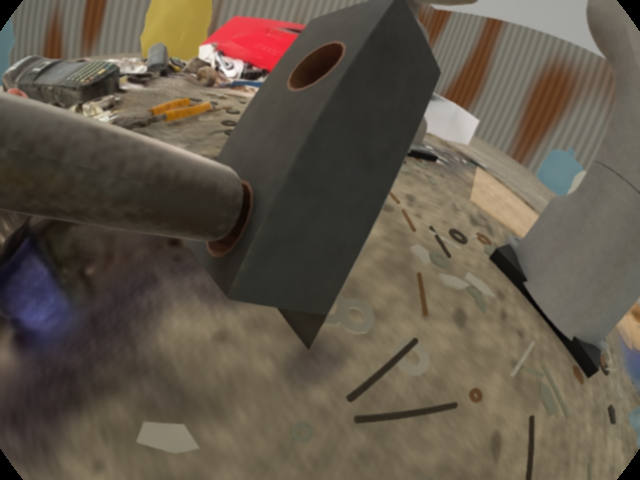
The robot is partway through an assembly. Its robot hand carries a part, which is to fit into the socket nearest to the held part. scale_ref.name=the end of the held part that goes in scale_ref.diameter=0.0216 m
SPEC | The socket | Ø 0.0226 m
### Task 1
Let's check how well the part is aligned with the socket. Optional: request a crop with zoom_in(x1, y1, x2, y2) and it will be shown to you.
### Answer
zoom_in(0, 0, 350, 350)
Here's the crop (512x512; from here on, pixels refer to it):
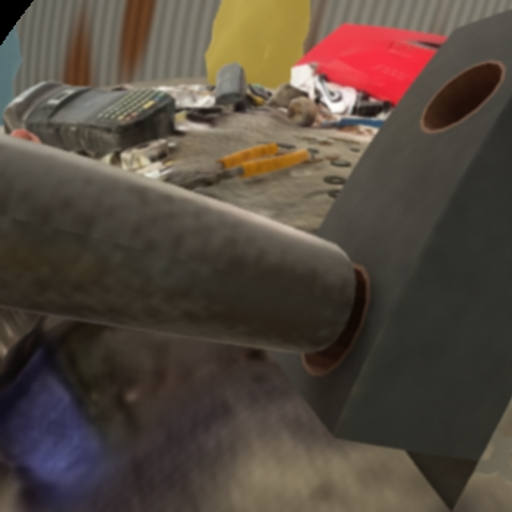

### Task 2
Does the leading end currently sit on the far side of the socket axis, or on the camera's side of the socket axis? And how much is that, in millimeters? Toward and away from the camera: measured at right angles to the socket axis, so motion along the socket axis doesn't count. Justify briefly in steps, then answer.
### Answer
Leading end at [322, 299], socket at [331, 318]
Gap along the axis ≈ 4.9 mm
Pushed straight in, it lands at [342, 308]
Its miss has a component of 6.1 px towards the camera
Scale that way ≈ 2.25 px/mm
Offset = 6.1 / 2.25 = 2.7 mm
So: camera's side, 2.7 mm

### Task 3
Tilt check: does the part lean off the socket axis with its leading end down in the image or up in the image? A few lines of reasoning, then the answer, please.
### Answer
Leading end at [322, 299]
30 mm back along its center line: [175, 262]
If it were straight, that would be at [181, 234]
The difference has a component of 27.8 px down in the image
At about 6.42 px/mm, that's 27.8 / 6.42 = 4.3 mm
Its back end leans asin(4.3 / 30) = 8° that way, so its leading end points up in the image
So: up

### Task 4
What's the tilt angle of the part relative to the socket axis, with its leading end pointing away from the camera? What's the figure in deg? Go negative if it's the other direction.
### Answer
+9

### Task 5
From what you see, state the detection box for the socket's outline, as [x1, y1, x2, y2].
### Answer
[303, 268, 366, 371]

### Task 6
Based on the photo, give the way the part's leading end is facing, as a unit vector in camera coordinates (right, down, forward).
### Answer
[0.53, 0.11, 0.84]

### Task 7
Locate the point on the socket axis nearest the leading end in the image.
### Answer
[312, 309]
